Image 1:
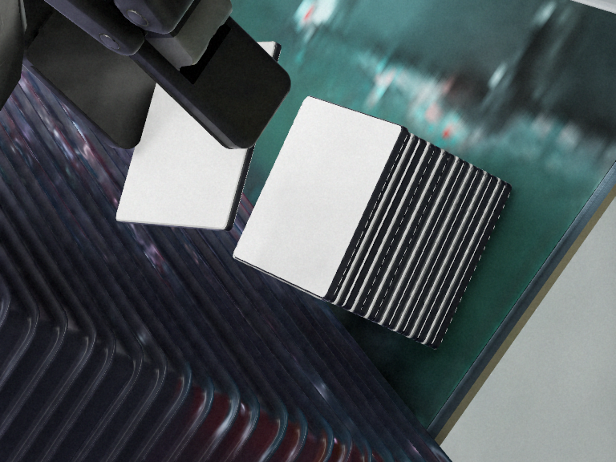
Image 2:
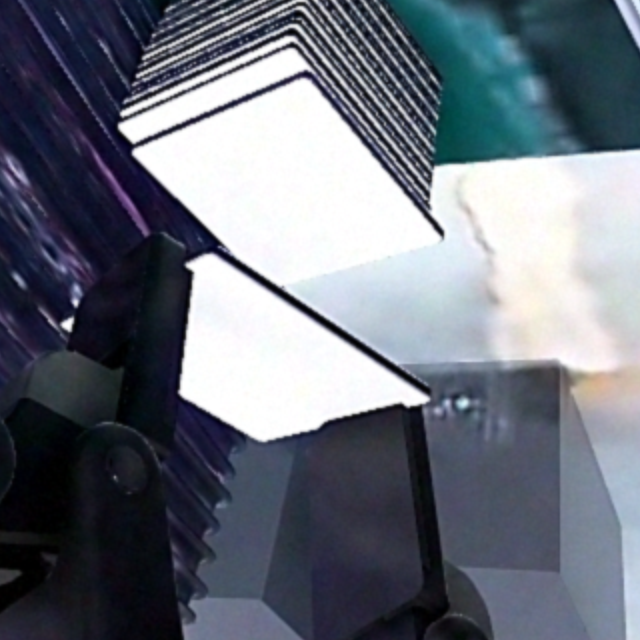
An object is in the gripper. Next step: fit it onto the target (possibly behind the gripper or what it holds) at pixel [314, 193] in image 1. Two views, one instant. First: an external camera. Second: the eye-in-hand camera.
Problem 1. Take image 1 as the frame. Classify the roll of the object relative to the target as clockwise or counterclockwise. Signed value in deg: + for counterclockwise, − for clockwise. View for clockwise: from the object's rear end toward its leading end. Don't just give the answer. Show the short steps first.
Across its leading end, its midline runs from (175, 227) to (225, 45)
Matched to the target, that would run from (165, 225) to (234, 46)
So it's rolled about 11° counterclockwise
Answer: 11
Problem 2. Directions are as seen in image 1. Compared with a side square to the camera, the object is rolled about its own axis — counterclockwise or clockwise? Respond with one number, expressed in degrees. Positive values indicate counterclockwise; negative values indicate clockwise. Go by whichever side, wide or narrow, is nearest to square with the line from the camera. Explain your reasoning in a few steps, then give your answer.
Across its leading end, its midline runs from (175, 227) to (225, 45)
Square to the camera, that would run from (165, 225) to (234, 46)
So it's rolled about 11° counterclockwise
Answer: 11
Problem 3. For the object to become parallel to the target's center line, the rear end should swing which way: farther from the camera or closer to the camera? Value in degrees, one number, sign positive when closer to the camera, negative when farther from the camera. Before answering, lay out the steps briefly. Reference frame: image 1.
If it were straight, the object would be seen about 62° from end-on
It's seen about 58° from end-on
Its rear end leans 62 - 58 = 4° closer to the camera, so its leading end points farther from the camera
Answer: -4
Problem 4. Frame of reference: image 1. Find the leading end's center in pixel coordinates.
(200, 136)
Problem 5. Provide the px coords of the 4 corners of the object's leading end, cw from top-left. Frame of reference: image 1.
(170, 47), (283, 44), (232, 232), (121, 222)
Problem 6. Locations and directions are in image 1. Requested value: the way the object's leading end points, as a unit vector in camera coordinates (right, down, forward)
[0.77, 0.28, 0.58]
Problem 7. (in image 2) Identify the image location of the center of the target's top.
(285, 196)
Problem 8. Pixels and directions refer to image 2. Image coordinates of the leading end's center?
(242, 350)
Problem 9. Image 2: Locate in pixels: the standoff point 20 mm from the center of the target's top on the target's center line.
(261, 276)
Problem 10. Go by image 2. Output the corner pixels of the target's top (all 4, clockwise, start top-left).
(126, 150), (307, 73), (447, 242), (269, 292)
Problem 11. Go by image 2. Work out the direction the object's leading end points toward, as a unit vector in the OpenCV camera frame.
[0.22, -0.71, 0.66]
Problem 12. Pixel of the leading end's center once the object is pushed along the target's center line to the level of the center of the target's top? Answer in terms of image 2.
(288, 196)
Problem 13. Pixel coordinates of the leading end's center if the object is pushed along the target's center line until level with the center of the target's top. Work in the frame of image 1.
(315, 191)
